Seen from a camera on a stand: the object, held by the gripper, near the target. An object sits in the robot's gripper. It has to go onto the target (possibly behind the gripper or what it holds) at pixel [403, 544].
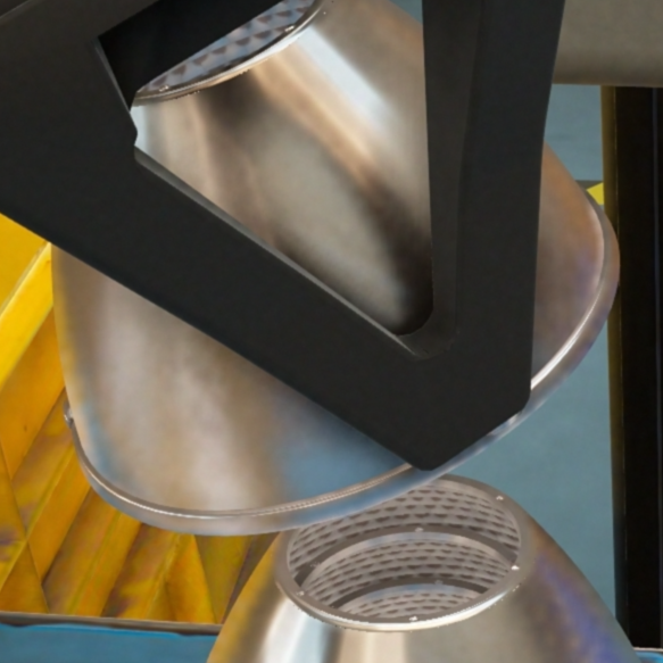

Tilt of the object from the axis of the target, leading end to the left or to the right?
right
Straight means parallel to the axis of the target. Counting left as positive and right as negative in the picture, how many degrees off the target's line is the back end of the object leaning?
16°
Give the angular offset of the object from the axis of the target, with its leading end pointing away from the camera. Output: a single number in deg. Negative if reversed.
4
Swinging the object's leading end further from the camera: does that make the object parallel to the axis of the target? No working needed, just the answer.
no
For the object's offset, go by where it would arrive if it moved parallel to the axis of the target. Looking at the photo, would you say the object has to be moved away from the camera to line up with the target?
No
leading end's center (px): (345, 333)
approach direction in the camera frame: [0.04, 0.88, 0.47]
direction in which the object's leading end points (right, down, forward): [0.31, 0.79, 0.54]
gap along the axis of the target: 21 mm
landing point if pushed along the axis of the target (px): (359, 473)
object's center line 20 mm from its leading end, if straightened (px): (330, 188)
